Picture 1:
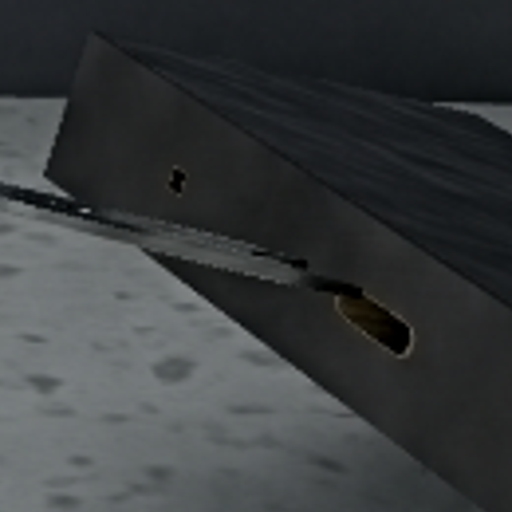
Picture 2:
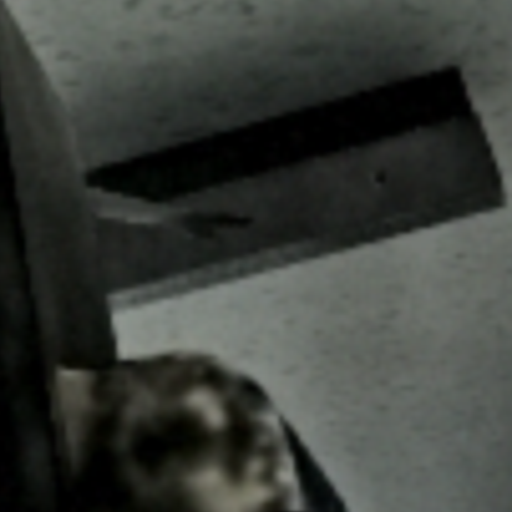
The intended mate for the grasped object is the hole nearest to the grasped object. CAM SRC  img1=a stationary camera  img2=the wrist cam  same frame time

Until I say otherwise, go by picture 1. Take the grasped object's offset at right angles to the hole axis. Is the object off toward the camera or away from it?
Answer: away

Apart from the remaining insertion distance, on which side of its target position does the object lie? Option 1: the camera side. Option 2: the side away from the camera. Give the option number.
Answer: 2

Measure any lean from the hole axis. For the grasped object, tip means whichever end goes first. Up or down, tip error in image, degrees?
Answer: Down 3°

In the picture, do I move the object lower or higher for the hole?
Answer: Move it lower in the picture.

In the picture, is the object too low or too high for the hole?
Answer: It's too high in the picture.

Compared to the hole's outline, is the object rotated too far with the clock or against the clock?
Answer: against
